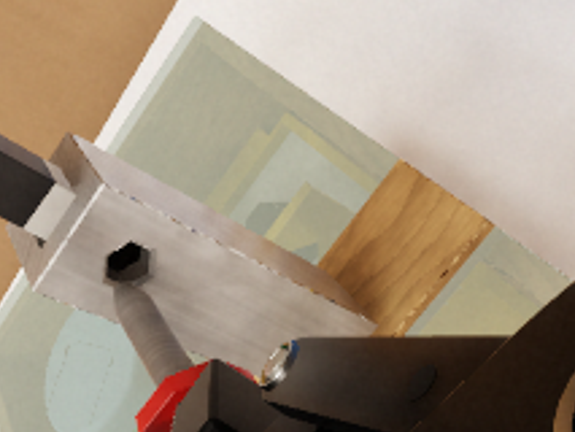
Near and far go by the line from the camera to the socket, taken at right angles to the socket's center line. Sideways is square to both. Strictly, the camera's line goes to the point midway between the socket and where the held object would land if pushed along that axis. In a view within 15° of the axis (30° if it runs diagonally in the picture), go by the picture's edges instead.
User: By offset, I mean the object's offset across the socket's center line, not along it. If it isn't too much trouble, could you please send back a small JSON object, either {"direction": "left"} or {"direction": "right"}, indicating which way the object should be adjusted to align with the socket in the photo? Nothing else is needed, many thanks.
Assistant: {"direction": "right"}
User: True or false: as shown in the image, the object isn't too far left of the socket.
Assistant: False
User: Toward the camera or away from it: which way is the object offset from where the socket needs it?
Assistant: Away
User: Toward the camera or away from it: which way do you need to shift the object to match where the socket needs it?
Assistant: Toward
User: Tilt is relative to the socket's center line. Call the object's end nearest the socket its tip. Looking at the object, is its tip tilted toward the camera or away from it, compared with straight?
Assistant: toward
